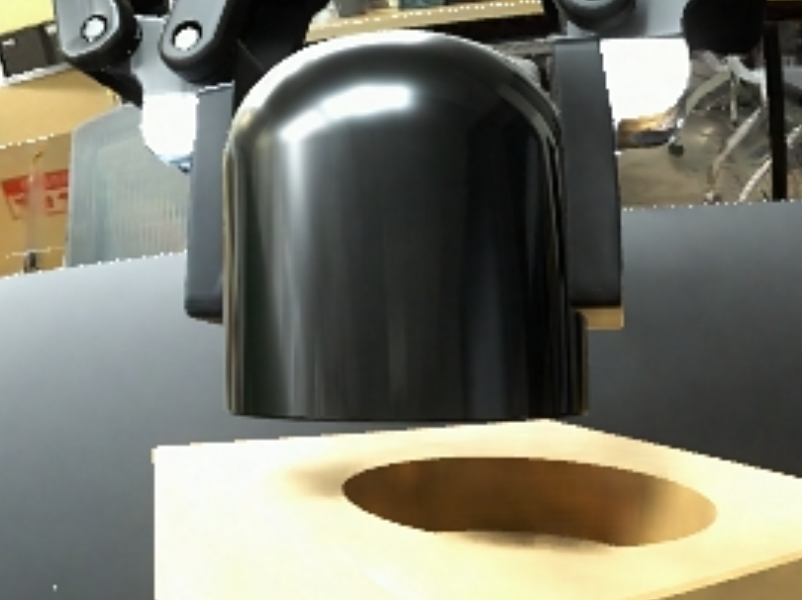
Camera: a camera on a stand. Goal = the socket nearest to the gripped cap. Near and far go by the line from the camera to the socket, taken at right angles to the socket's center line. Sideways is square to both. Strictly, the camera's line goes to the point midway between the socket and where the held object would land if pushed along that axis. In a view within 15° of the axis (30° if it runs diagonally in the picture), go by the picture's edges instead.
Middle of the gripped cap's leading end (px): (406, 410)
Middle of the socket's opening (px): (530, 493)
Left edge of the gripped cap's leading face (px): (230, 409)
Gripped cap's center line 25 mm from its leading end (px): (402, 235)
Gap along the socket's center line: 10.9 mm
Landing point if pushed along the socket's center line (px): (403, 485)
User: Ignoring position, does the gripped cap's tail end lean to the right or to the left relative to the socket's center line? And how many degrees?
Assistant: 1.9° left
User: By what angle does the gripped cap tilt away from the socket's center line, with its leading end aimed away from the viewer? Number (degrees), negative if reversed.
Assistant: -4.5
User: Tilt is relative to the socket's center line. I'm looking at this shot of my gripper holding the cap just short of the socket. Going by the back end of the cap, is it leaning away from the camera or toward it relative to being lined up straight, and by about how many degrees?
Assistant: Away from the camera, 4.5°
